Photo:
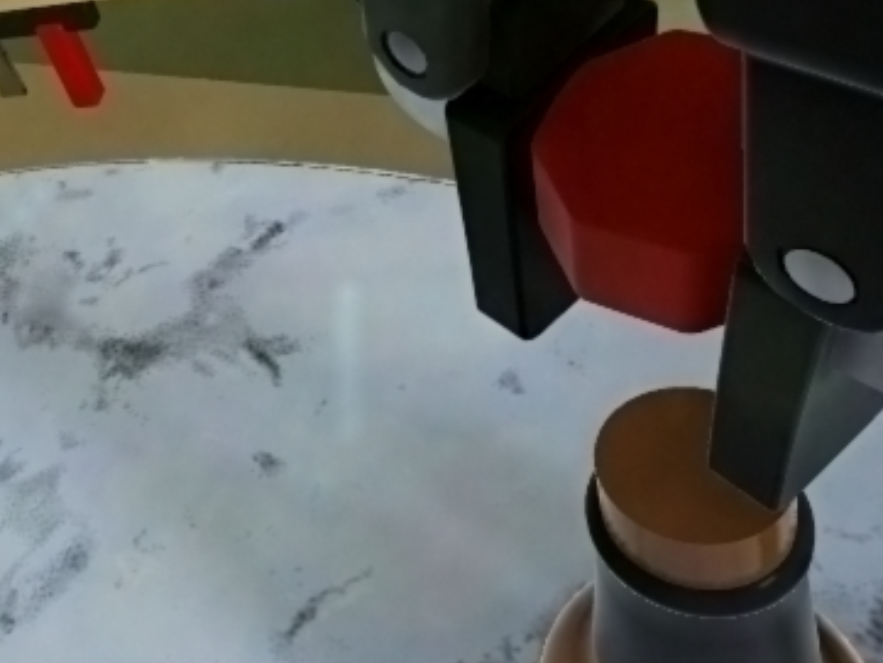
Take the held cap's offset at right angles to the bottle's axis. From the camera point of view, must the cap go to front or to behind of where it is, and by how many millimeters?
To front, 4.3 mm

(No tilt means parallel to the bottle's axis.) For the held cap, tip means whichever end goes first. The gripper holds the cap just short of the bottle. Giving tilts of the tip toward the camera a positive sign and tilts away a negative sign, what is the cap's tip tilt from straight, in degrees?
-8°

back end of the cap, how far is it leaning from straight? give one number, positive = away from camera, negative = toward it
-8°
